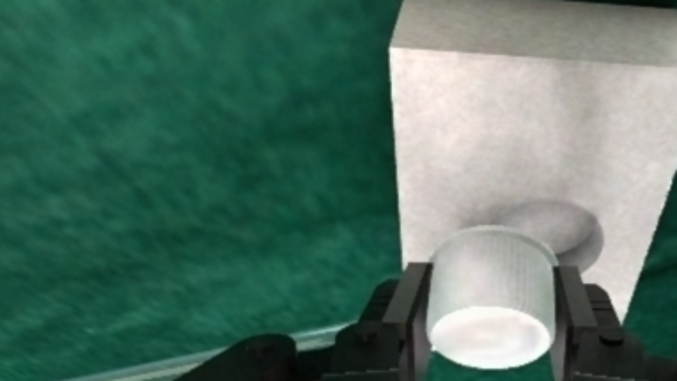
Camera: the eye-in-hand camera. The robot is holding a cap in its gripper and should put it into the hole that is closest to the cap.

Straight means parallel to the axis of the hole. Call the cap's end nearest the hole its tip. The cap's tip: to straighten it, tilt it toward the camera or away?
Away, by 5.9°.
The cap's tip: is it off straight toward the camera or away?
Toward, by 5.9°.
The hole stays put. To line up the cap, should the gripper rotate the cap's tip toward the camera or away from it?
Rotate the tip 5.9° away from the camera.
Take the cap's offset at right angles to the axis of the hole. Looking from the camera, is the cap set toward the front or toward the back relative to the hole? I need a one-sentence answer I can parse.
It is set toward the front.
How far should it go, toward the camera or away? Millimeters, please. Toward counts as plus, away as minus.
-7.4 mm
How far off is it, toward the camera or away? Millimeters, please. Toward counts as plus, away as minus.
+7.4 mm
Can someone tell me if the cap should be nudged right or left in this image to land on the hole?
It should be nudged right.
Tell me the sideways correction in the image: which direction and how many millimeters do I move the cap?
Right, 14.2 mm
